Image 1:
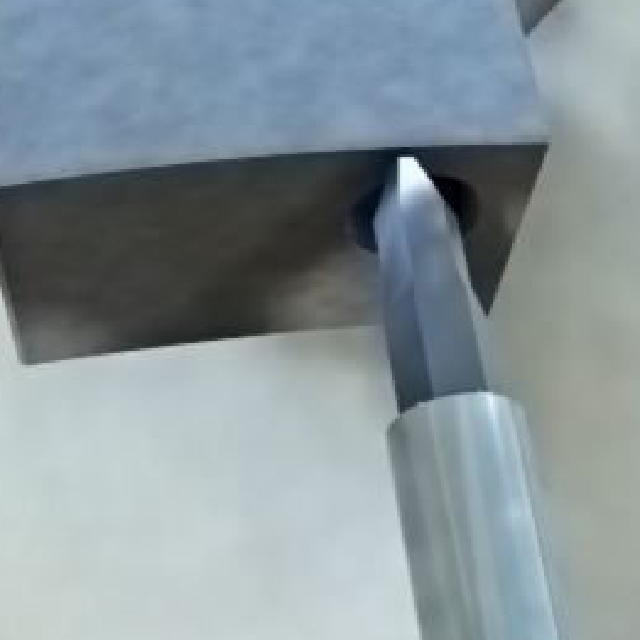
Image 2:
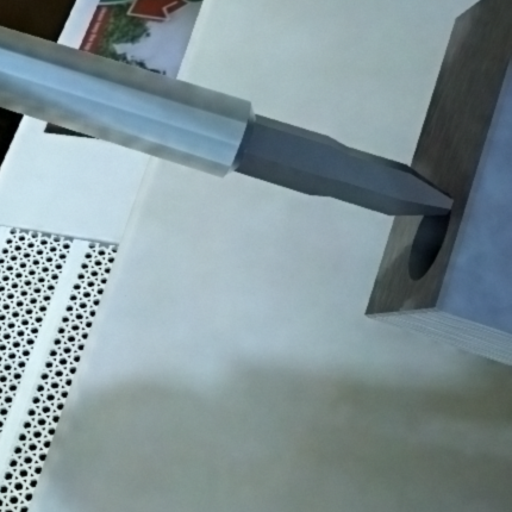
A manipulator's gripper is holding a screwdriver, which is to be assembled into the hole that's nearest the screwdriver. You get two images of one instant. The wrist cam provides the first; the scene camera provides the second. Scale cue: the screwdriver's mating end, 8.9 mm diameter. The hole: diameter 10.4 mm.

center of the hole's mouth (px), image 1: (414, 216)
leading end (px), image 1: (404, 165)
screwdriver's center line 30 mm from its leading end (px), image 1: (477, 546)
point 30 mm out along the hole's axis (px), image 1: (484, 572)
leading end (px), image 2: (449, 205)
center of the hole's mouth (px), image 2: (429, 236)
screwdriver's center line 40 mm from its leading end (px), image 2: (70, 88)
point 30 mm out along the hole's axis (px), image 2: (156, 151)
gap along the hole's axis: 1 mm
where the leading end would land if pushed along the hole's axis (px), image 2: (463, 210)
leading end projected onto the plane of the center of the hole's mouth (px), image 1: (402, 150)

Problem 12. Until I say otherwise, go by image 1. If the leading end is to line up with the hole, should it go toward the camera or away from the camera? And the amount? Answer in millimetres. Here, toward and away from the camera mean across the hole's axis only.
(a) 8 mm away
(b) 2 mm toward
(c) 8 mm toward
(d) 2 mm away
a

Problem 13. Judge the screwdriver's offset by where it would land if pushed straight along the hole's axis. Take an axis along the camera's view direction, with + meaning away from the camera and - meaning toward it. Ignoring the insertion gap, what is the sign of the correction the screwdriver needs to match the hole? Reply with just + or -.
+

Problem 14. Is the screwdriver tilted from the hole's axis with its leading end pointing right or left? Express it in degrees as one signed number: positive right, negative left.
0

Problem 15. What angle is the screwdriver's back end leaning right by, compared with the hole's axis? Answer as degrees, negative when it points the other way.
0

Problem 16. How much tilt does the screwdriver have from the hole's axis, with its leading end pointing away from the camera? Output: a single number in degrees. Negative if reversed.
0

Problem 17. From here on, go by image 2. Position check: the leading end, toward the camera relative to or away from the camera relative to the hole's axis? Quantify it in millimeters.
toward, 8 mm
